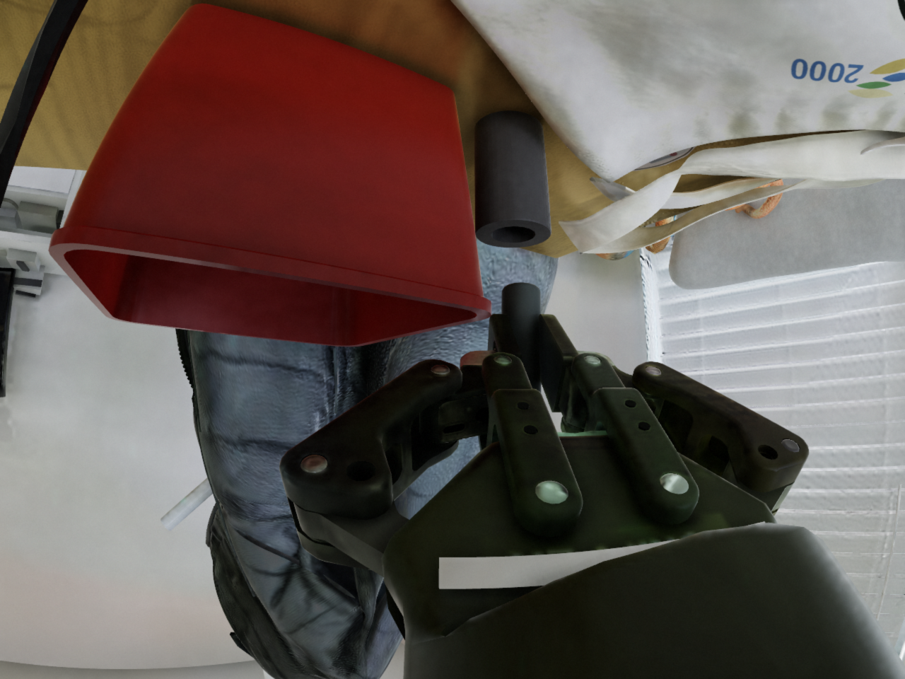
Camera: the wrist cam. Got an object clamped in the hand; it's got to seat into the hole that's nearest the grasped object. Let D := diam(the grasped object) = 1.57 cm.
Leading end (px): (521,288)
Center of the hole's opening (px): (513,234)
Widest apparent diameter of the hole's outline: 45 px
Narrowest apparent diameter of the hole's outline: 16 px
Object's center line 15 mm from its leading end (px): (521,323)
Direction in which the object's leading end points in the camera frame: [0.04, -0.97, 0.24]
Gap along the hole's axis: 23.5 mm
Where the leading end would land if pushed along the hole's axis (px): (519,234)
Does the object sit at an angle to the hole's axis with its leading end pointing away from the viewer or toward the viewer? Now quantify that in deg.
Away, 6 degrees
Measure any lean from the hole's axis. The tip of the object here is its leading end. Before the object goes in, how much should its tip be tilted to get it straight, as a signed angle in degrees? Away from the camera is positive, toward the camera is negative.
-6°
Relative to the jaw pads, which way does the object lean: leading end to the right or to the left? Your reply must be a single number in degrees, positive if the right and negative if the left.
2
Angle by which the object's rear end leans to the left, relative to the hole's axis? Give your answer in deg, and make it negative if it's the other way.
1
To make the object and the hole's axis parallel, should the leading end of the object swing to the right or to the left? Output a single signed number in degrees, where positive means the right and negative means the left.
-1
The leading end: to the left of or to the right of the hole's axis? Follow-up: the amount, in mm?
Right, 2.6 mm
